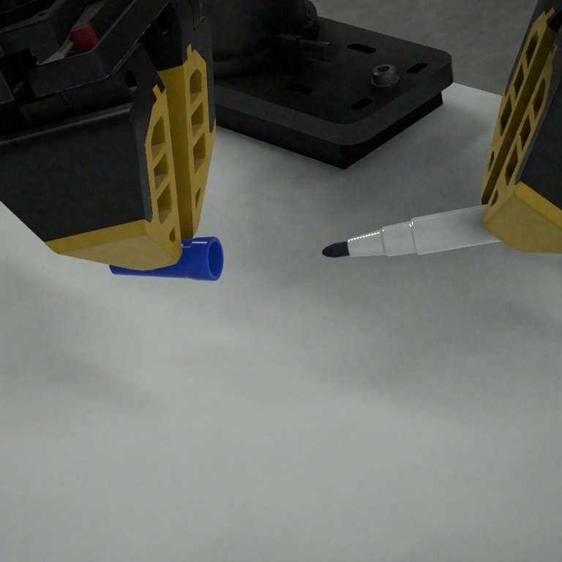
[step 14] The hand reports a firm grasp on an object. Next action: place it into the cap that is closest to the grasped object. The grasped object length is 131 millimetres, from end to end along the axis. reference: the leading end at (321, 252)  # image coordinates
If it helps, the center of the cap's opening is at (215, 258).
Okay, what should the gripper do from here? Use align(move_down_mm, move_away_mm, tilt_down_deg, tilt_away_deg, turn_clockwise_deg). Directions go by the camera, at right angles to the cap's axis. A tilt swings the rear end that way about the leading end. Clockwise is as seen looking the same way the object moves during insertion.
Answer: align(1.7, -5.0, 9, -12, 0)
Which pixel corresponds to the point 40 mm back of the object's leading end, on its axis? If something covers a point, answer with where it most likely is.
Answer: (450, 230)
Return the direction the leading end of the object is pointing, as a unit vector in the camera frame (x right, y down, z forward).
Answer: [-0.97, 0.17, 0.16]
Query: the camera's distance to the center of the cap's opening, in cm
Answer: 61.2 cm
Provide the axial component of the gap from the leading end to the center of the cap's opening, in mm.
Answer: 33.6 mm
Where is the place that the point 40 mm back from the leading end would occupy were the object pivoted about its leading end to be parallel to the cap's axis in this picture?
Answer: (446, 251)
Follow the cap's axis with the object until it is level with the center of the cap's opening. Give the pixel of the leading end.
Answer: (221, 253)
